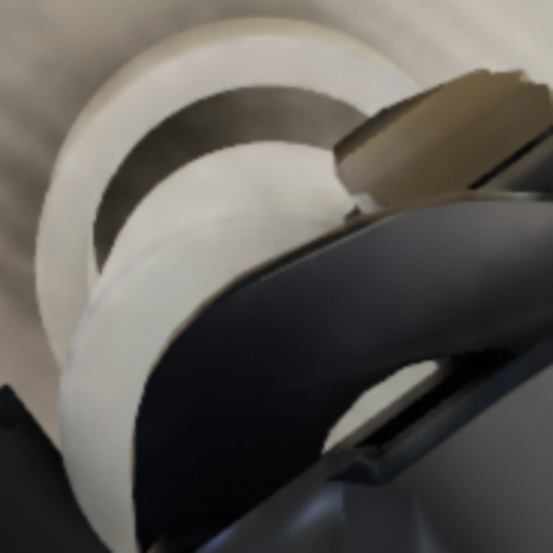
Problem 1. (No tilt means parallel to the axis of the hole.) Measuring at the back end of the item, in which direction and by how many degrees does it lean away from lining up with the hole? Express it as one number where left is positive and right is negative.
+4°
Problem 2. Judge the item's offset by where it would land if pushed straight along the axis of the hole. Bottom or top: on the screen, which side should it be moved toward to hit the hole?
top
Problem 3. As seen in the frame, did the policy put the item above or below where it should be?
Below
